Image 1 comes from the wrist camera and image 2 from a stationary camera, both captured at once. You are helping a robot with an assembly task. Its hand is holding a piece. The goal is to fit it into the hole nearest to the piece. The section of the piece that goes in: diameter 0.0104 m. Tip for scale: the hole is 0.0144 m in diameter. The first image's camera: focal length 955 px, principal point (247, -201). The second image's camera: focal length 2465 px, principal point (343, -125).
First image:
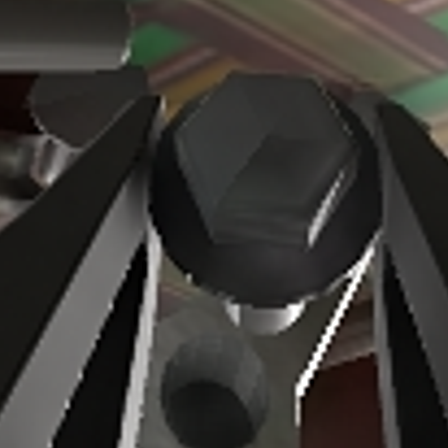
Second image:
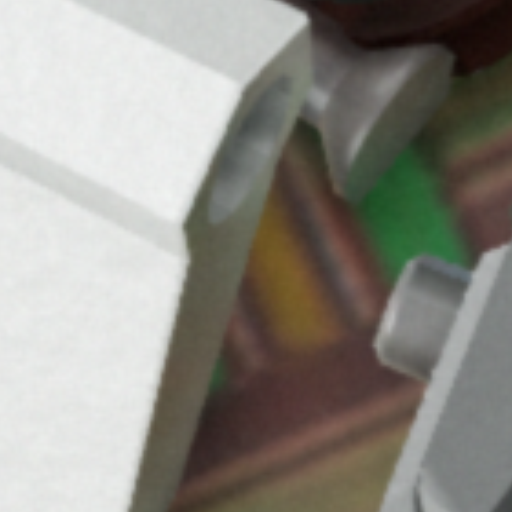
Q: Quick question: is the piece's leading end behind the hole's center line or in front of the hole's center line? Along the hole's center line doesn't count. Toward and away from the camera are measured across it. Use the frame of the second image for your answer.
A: Behind
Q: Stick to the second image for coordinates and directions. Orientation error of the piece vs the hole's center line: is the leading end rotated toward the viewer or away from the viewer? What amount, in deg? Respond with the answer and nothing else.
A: 5° toward
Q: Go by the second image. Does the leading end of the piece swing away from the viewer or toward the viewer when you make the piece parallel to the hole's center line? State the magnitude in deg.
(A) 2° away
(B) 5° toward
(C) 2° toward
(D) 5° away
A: D
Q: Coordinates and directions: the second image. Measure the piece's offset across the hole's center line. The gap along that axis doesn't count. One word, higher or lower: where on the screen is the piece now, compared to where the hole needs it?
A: lower
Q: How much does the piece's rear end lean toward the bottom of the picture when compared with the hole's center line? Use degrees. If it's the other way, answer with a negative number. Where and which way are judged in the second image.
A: -4
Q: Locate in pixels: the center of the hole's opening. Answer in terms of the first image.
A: (215, 391)
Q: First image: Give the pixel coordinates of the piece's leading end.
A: (263, 293)
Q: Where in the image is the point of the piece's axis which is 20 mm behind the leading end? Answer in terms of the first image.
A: (265, 214)
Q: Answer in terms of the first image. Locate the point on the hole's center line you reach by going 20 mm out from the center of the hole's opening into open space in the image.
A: (227, 341)
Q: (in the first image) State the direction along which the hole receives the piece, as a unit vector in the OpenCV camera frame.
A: [-0.10, 0.72, 0.69]
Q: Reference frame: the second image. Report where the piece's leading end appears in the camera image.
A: (392, 303)
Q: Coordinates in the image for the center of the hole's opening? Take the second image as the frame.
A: (250, 149)
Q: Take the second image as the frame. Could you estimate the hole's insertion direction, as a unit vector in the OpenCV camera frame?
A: [-0.88, -0.41, 0.25]
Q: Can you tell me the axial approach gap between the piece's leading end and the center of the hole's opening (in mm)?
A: 16.1
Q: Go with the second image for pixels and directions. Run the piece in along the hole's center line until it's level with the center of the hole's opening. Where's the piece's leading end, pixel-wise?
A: (231, 220)
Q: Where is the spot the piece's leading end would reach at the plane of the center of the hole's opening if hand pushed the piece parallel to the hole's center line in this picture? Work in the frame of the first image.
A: (250, 336)
